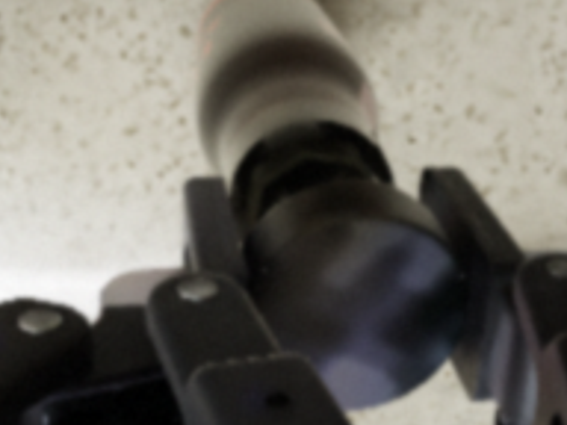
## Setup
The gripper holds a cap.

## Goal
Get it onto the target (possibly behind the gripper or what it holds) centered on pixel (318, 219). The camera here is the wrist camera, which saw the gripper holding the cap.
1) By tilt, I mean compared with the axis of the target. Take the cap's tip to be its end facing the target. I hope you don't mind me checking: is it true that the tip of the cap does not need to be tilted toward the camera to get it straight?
Yes
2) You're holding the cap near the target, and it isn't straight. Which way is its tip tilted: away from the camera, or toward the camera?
toward
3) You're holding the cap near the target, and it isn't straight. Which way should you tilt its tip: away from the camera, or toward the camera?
away
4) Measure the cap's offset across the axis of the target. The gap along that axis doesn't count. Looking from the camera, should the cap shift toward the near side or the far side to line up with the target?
Far side
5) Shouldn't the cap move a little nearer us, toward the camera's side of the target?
No
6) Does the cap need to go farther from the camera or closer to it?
Farther from the camera, by 6.1 mm.
